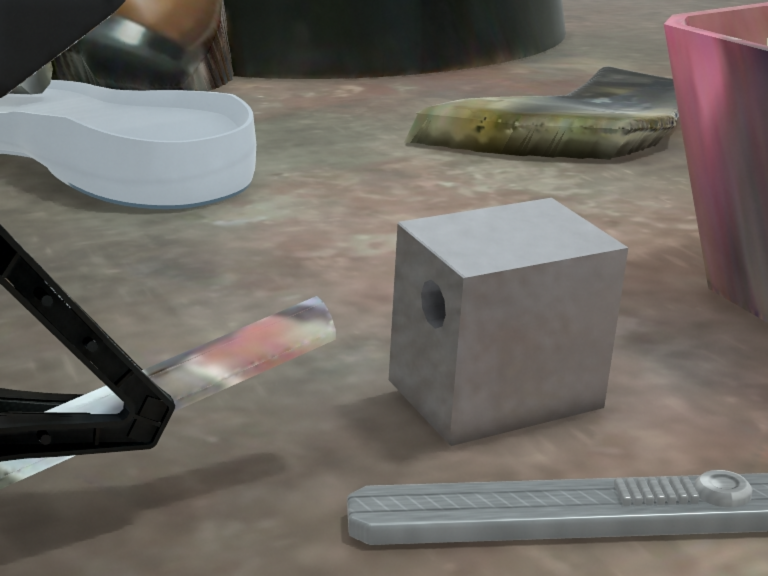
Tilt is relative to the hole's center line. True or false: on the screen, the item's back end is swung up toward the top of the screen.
False
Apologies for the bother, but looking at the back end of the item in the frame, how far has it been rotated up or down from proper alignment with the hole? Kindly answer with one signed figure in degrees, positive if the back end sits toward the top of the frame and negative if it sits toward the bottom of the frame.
-12°
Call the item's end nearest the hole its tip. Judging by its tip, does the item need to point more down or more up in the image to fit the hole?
down
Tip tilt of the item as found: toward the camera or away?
As found, the tip is tilted 4° toward the camera.
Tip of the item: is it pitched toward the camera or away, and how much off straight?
Toward, 4°
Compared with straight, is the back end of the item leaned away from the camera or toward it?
Away from the camera
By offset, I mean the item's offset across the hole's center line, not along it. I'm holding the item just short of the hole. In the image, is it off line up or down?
up
